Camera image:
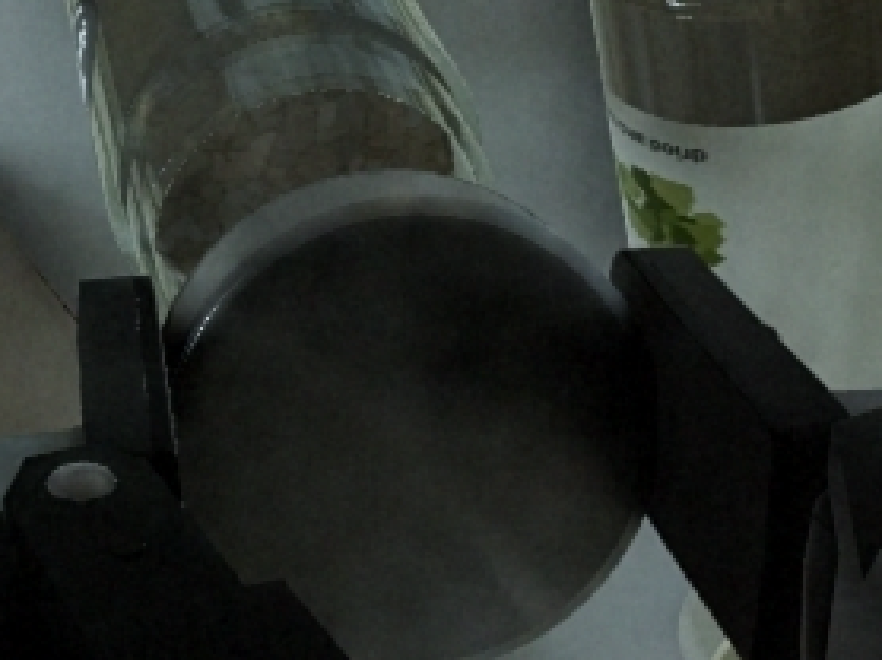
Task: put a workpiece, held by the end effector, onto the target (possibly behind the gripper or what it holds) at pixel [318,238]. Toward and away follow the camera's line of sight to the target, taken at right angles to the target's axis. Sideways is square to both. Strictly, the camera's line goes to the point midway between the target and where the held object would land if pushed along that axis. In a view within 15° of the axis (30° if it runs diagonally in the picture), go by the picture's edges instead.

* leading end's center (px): (383, 400)
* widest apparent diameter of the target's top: 364 px
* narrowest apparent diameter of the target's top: 301 px
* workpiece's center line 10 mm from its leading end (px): (405, 434)
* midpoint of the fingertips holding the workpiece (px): (376, 352)
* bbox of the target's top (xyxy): [138, 75, 498, 386]
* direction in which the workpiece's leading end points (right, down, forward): [0.01, -0.18, 0.98]
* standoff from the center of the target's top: 26.4 mm
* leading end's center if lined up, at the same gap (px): (375, 381)
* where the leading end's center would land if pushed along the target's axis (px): (326, 255)
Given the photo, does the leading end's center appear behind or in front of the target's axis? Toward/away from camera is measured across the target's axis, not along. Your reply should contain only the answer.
behind
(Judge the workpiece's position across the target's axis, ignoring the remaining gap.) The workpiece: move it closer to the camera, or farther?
Closer
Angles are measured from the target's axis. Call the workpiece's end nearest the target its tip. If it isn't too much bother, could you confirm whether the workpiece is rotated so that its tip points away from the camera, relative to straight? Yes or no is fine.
Yes
